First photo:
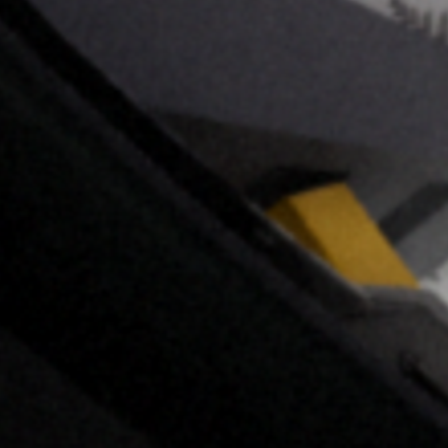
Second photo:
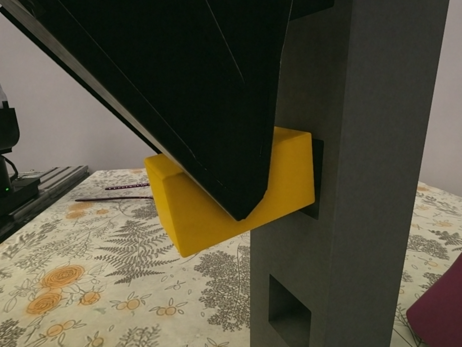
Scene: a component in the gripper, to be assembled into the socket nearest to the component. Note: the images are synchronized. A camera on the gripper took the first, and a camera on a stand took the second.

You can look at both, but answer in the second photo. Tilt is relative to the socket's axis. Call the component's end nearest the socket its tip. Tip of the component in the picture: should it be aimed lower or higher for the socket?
lower
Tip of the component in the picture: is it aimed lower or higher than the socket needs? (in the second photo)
higher
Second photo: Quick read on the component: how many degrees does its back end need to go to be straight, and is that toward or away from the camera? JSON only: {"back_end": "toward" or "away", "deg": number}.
{"back_end": "toward", "deg": 4}
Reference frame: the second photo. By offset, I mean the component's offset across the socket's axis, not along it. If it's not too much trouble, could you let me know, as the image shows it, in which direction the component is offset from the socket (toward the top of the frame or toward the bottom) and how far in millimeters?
Toward the top of the frame, 4.5 mm
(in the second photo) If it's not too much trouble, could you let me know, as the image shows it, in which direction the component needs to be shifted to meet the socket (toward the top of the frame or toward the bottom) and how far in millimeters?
Toward the bottom of the frame, 4.5 mm
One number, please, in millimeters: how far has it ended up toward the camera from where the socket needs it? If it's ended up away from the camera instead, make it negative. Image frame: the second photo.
+4.1 mm
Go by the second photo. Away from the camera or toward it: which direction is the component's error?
Toward the camera.
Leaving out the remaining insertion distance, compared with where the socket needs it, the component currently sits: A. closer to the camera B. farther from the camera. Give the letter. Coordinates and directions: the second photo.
A
